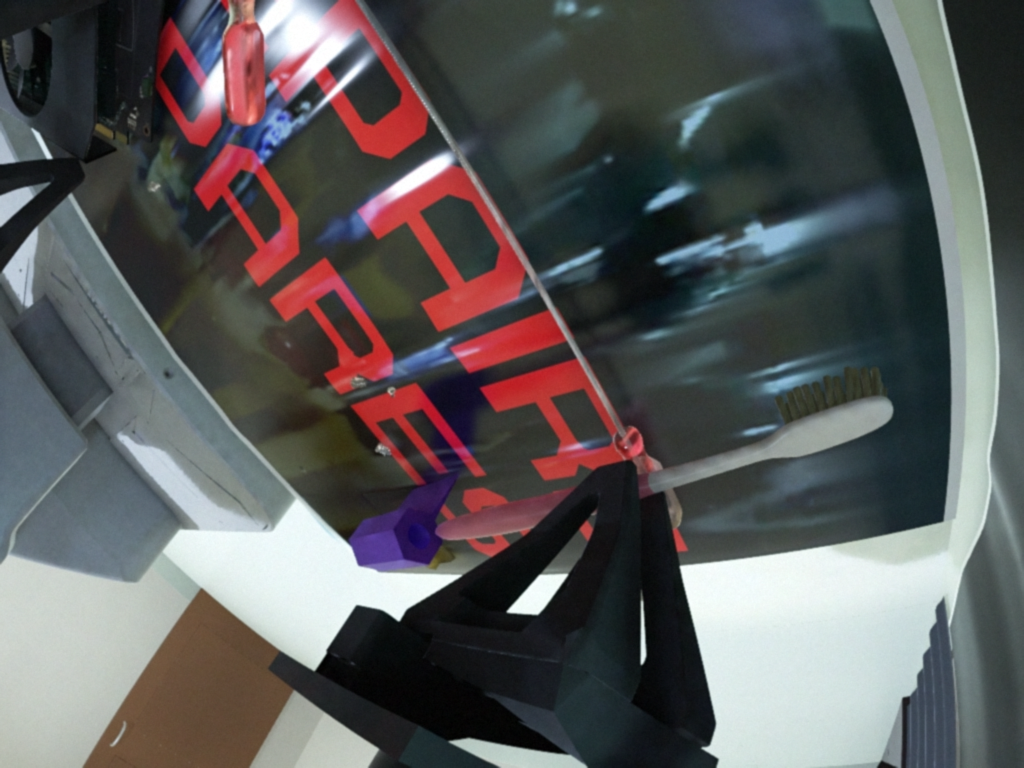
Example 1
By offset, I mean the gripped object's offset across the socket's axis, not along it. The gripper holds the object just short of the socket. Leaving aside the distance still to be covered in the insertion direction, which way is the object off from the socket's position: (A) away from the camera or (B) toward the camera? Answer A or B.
A
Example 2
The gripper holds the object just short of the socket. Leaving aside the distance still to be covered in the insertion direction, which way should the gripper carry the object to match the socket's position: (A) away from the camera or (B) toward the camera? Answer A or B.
B
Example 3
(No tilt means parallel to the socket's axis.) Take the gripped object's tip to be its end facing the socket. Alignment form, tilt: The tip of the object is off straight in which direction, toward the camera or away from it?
The tip is off straight by 2.2° away from the camera.
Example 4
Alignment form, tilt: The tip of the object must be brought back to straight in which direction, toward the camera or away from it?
The tip must be brought back 2.2° toward the camera.
